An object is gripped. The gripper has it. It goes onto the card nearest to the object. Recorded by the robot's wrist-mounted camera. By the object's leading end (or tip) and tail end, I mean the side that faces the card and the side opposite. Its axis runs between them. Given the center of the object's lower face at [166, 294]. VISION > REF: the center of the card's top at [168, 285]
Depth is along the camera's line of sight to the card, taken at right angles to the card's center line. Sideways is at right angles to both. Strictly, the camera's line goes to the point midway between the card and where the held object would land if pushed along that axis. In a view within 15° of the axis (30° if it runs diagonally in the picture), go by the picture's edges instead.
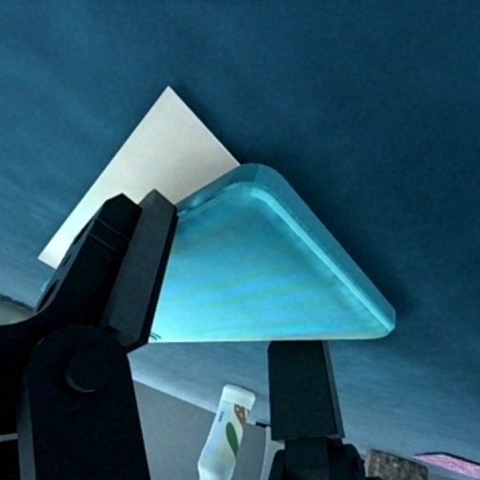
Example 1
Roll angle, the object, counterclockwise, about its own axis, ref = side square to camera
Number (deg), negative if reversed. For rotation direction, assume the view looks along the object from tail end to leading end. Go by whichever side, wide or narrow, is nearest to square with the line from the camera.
-25
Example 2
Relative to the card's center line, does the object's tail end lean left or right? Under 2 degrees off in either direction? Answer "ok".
right
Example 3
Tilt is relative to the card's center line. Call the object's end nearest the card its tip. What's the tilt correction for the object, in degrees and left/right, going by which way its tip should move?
3° right
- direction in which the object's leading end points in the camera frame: [0.28, -0.88, 0.38]
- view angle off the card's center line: 68 degrees
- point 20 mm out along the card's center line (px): [148, 326]
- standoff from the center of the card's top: 4 mm
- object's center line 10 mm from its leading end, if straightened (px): [156, 314]
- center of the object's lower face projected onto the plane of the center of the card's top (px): [170, 286]
